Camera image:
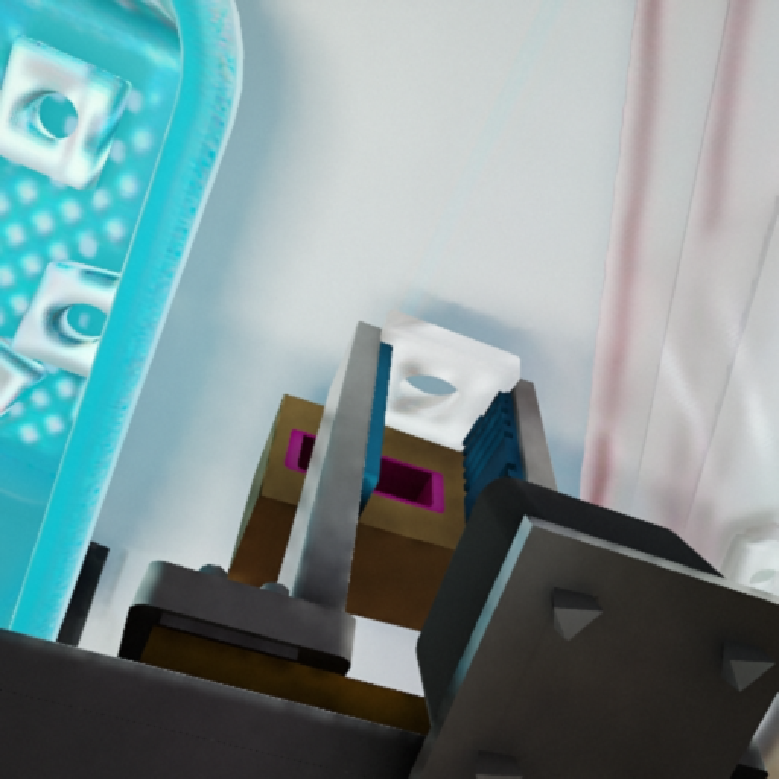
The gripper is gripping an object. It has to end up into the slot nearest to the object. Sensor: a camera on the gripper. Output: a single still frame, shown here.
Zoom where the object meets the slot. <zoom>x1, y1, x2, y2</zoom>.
<zoom>230, 240, 530, 540</zoom>
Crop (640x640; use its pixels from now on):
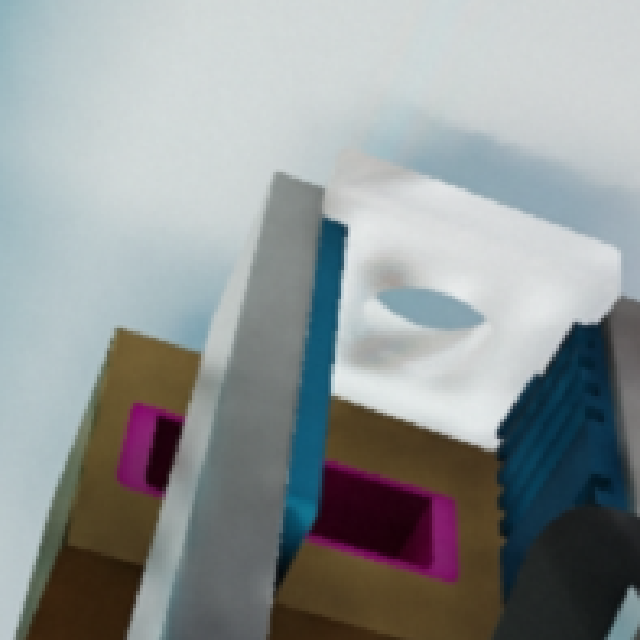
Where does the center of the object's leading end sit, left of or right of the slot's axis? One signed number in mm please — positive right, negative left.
+4
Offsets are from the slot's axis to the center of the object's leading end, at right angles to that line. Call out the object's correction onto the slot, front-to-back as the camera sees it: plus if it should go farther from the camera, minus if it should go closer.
-3 mm
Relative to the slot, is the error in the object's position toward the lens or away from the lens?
Away from the lens
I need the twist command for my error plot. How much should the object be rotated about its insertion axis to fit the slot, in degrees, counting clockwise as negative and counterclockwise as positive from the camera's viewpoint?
3°
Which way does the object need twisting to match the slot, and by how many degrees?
Counterclockwise, 3°
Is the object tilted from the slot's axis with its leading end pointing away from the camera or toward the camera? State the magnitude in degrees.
Away, 6 degrees
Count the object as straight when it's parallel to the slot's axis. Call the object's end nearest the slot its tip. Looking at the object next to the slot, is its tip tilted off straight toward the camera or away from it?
Its tip is tilted off away from the camera.
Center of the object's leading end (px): (383, 394)
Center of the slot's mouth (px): (294, 492)
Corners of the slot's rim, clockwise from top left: (157, 414), (432, 498), (434, 570), (143, 485)
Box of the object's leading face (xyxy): [260, 332, 499, 456]
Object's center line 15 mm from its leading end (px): (431, 309)
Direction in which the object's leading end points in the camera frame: [-0.34, 0.67, 0.66]
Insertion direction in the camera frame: [-0.36, 0.74, 0.57]
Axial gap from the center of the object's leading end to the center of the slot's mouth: 18 mm
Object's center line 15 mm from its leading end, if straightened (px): (433, 300)
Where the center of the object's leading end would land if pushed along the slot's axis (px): (329, 495)
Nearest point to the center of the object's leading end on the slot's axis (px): (347, 389)
